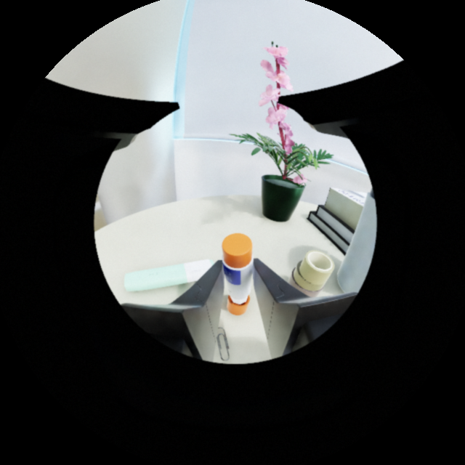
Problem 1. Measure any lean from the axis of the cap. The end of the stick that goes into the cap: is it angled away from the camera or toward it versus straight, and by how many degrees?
Away from the camera, 13°

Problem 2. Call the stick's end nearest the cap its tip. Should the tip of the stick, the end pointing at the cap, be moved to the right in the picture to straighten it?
No

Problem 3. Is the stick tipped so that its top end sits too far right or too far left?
left
